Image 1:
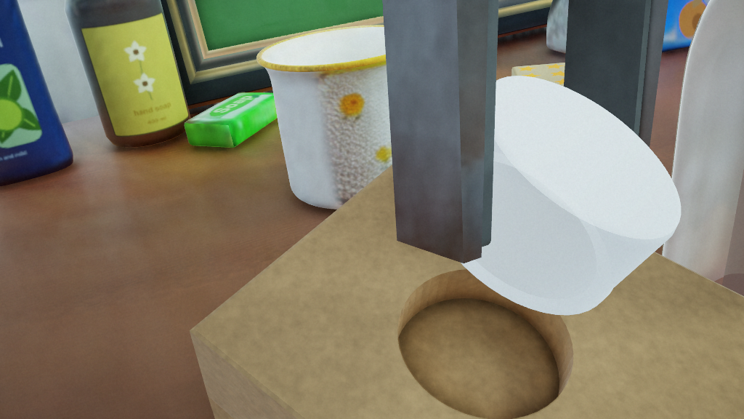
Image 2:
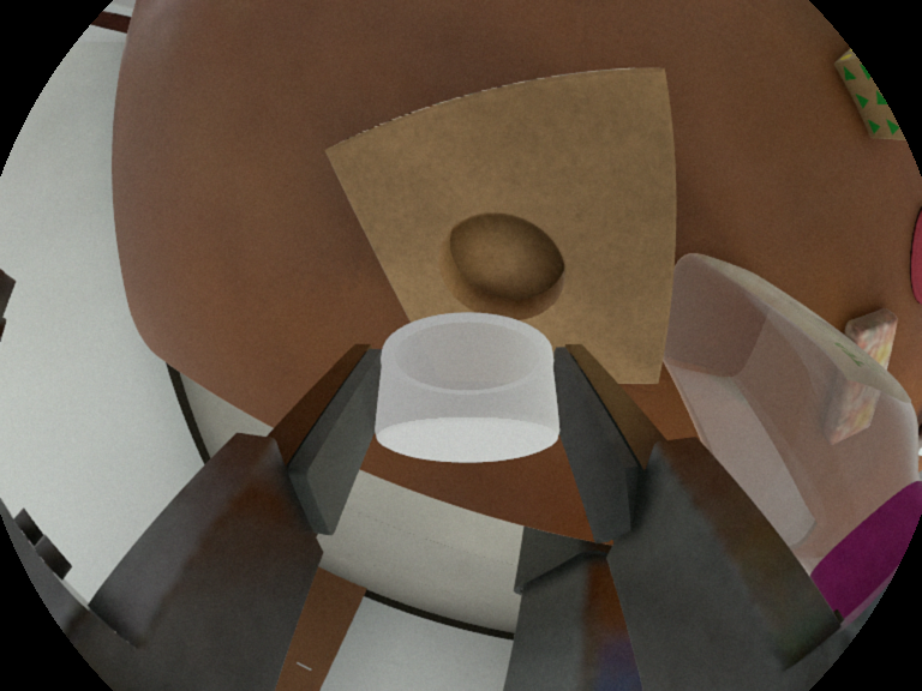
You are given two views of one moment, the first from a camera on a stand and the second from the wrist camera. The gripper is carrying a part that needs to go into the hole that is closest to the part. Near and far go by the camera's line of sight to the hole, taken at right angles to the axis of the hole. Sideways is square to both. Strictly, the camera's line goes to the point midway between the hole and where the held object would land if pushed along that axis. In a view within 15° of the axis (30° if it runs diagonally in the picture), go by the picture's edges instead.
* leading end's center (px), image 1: (519, 223)
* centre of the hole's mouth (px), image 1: (484, 336)
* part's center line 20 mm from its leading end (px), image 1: (584, 148)
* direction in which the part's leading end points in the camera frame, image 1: [-0.38, 0.65, 0.66]
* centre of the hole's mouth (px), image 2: (500, 272)
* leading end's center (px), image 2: (467, 362)
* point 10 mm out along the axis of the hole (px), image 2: (493, 291)
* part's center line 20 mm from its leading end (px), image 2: (467, 445)
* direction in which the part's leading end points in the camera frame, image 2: [0.01, -0.86, 0.50]
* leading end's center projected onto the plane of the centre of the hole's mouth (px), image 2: (499, 272)
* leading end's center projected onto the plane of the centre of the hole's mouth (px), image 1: (484, 337)
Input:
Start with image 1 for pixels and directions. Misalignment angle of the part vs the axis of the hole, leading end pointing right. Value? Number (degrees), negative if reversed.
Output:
-19
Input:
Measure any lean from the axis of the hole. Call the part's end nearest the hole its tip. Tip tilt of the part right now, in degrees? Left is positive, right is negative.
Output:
+19°
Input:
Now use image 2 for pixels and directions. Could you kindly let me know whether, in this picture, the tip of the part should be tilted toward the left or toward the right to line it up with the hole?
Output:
The tip should be tilted toward the right.
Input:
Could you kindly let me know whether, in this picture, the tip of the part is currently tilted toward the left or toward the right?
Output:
The tip is tilted toward the left.
